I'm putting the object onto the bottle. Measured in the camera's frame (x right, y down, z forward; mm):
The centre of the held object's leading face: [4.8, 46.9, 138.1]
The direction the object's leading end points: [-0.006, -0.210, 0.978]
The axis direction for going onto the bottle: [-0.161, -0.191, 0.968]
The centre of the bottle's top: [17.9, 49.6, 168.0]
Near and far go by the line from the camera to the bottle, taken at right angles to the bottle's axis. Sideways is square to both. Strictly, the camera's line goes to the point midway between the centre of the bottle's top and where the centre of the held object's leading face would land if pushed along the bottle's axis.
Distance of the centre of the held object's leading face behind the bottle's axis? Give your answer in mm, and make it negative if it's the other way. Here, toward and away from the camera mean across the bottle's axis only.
-14.7
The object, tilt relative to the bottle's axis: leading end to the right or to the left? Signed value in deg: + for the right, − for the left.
8.5
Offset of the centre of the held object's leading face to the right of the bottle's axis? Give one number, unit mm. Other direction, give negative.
-12.7
